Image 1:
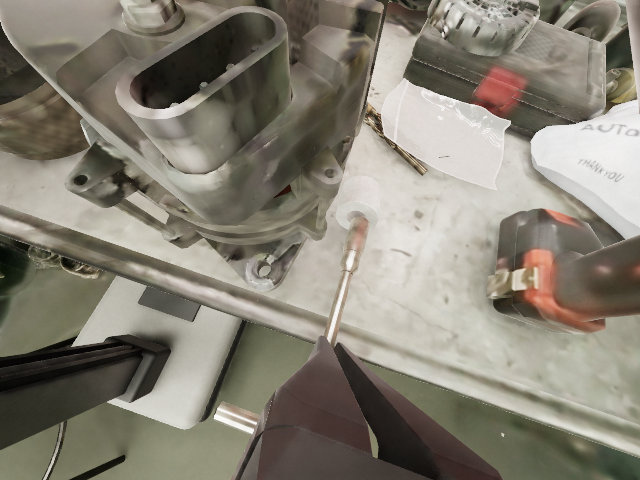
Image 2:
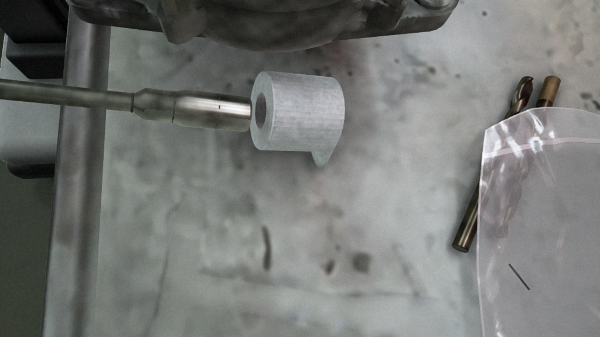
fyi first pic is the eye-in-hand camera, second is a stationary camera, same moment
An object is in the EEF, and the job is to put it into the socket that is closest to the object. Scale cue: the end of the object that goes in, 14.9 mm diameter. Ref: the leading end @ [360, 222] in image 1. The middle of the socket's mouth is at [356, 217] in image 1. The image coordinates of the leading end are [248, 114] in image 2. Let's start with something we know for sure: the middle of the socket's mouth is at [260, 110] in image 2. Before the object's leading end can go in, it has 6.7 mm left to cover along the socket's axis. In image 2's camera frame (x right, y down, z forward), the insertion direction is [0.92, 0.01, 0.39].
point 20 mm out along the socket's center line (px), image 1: [352, 237]
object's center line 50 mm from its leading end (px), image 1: [345, 279]
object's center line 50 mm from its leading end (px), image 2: [119, 101]
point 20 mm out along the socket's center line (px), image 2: [214, 107]
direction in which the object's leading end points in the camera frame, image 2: [0.93, 0.06, 0.35]
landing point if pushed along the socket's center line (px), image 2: [263, 115]
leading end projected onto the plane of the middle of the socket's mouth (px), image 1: [361, 216]

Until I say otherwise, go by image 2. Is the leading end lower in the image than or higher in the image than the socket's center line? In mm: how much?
lower, 2 mm

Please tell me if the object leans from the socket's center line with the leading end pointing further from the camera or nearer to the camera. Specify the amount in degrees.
nearer, 3°

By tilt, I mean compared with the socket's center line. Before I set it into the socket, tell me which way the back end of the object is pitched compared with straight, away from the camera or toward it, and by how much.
Away from the camera by 3°

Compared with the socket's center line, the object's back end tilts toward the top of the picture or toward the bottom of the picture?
up

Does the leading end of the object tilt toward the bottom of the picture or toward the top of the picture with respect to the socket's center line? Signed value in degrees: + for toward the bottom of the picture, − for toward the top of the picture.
3

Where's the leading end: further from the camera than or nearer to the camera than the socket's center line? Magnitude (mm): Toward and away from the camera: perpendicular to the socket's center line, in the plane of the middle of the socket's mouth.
nearer, 4 mm

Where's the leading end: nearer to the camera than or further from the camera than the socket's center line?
nearer

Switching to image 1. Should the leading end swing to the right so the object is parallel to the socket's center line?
no

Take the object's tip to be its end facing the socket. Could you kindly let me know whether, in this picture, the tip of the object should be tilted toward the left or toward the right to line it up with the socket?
The tip should be tilted toward the left.

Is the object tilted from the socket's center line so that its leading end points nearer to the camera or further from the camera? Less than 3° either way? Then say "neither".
neither

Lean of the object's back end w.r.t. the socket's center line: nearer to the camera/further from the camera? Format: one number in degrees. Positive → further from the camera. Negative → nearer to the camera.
1

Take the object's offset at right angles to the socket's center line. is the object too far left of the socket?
no

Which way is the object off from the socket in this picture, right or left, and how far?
Right, 4 mm
